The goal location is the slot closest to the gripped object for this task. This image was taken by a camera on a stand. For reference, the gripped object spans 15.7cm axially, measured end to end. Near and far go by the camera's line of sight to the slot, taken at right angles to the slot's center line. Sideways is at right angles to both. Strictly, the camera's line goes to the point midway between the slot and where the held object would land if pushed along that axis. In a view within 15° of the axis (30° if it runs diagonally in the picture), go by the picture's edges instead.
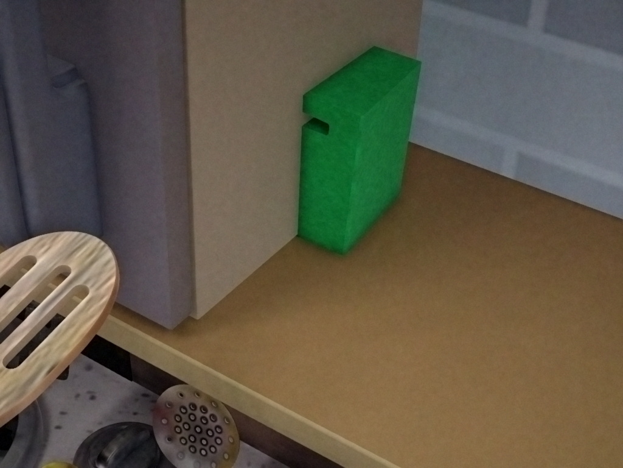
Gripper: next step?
Tilt the gripped object's rear end 6° toward the top of the picture and 9° toward the viewer, pivoting on its leading end. Shift the gripped object 3 mm toward the bottom of the picture and 4 mm away from the viewer. Then guide it straight in.
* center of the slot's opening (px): (277, 109)
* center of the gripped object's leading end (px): (96, 239)
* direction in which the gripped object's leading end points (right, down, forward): [0.52, -0.64, 0.57]
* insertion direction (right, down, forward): [0.49, -0.50, 0.71]
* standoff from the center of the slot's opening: 78 mm
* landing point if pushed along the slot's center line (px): (280, 94)
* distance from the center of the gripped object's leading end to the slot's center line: 5 mm
